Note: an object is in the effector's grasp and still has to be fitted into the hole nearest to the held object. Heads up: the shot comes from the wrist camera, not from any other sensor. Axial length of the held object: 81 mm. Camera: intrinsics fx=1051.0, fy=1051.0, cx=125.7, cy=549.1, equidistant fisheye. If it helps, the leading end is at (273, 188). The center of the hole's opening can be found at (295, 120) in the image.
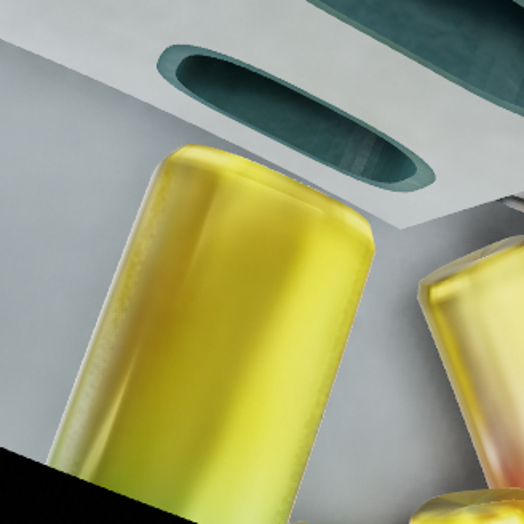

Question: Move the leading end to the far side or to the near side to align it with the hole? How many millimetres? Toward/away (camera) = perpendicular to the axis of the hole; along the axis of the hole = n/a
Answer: far side, 3 mm

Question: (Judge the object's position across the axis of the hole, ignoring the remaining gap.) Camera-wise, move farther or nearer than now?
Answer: Farther

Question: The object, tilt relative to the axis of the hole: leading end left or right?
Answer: left

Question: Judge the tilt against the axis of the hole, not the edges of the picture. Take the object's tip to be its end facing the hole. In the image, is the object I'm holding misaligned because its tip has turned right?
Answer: No

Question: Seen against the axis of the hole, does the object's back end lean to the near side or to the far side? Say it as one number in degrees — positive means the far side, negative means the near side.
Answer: -7

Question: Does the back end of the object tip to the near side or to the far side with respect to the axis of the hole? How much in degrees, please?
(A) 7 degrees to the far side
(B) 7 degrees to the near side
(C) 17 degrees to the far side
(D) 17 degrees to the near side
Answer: B
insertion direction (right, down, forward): [0.39, -0.92, -0.08]
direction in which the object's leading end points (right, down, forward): [0.33, -0.94, 0.04]
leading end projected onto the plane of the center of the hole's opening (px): (305, 113)
